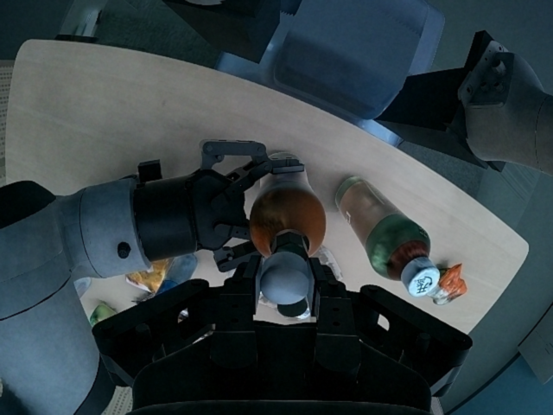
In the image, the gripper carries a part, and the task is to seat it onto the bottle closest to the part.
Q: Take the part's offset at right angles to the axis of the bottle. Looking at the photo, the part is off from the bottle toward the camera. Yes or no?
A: No
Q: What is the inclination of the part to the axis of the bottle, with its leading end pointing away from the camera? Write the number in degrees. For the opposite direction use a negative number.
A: -0.1
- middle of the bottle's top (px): (290, 257)
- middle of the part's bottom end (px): (284, 270)
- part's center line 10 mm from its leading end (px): (284, 280)
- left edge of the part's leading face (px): (261, 271)
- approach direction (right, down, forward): [0.00, -0.38, 0.93]
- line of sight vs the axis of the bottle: 33.8 deg
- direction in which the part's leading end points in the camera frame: [0.04, -0.38, 0.92]
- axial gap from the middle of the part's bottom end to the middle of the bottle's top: 7 mm
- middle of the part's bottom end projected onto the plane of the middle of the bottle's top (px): (284, 263)
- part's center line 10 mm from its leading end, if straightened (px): (285, 280)
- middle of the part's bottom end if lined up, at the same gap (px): (290, 263)
